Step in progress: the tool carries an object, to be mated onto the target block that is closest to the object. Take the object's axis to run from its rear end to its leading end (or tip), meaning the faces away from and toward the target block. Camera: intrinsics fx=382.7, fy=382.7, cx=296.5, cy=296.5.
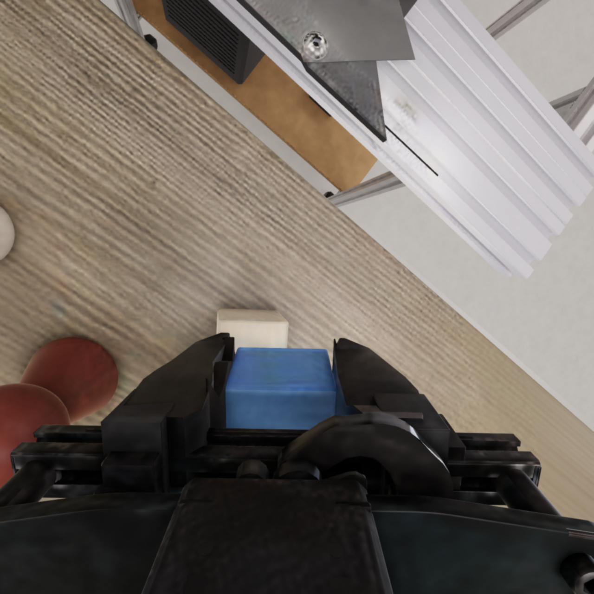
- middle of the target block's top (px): (250, 389)
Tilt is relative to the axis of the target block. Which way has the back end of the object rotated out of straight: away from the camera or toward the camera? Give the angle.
Away from the camera, 4°
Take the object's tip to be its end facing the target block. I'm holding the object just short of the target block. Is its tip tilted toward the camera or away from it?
Toward the camera.
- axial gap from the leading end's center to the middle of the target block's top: 35.9 mm
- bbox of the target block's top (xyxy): [211, 318, 289, 458]
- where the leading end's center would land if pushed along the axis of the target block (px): (266, 389)
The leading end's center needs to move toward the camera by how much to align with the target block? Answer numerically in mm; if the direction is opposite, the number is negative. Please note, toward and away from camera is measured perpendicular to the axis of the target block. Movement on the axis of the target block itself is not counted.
2.2
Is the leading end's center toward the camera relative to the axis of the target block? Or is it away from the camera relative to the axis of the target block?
away
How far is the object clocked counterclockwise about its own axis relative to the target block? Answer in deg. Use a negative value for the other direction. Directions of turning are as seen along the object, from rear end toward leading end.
3
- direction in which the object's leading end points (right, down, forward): [-0.01, -0.26, 0.97]
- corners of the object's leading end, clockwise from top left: (237, 346), (327, 347), (319, 499), (239, 498)
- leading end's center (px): (281, 427)
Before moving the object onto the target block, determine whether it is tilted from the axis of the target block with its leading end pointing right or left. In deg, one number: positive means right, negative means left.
13
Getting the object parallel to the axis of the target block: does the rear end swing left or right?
right
